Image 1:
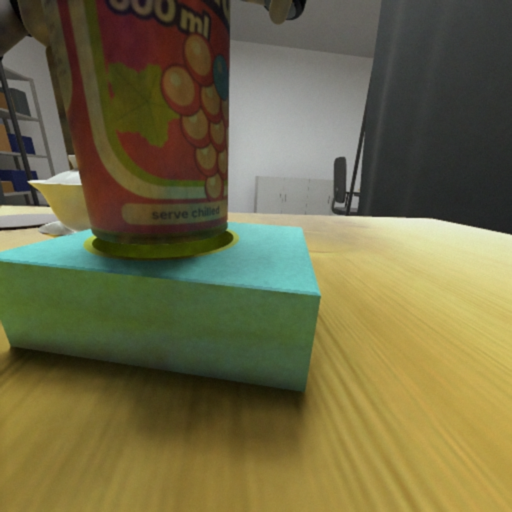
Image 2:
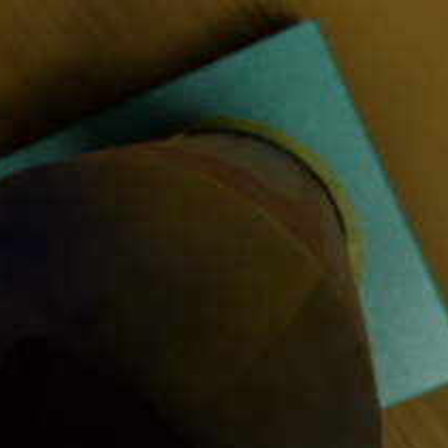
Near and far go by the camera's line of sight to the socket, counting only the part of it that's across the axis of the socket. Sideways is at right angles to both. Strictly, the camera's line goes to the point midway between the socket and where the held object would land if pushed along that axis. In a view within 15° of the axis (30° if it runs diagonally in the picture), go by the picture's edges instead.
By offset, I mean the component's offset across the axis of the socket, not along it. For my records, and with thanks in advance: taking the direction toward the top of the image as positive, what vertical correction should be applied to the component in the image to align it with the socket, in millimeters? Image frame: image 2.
-1 mm
